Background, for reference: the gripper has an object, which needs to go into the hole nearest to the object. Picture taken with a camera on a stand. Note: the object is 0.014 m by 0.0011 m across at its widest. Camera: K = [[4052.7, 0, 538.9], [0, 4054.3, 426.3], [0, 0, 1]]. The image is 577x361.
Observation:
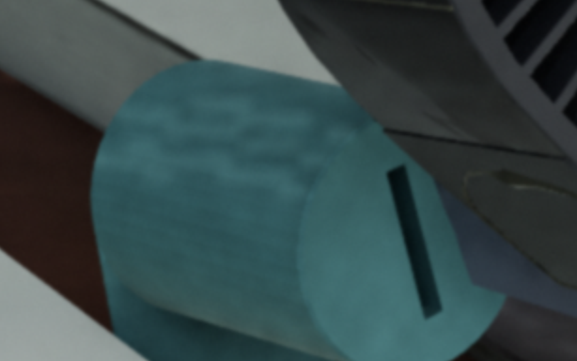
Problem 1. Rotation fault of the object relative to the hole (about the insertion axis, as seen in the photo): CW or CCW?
CCW
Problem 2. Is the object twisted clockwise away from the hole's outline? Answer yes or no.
No
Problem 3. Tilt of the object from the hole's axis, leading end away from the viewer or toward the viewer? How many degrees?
Toward, 1°
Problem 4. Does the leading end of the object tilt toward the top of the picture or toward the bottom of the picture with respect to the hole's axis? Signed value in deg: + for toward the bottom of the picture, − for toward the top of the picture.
-2
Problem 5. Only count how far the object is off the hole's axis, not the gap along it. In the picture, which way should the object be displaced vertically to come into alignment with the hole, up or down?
Down
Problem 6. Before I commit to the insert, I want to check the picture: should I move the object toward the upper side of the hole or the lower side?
Move it toward the lower side in the picture.
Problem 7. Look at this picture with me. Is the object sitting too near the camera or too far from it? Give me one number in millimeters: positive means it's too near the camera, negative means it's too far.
+7.0 mm
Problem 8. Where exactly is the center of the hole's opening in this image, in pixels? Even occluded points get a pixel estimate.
(414, 242)
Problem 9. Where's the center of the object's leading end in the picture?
(451, 215)
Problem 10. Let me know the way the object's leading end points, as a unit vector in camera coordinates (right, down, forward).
[-0.61, -0.22, 0.76]
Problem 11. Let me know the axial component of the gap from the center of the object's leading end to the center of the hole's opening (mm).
13.7 mm
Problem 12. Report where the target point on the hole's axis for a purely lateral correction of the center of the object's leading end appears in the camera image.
(502, 265)
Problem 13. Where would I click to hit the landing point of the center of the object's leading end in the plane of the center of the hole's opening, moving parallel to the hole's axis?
(364, 193)
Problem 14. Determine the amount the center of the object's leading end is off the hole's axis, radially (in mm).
7.7 mm
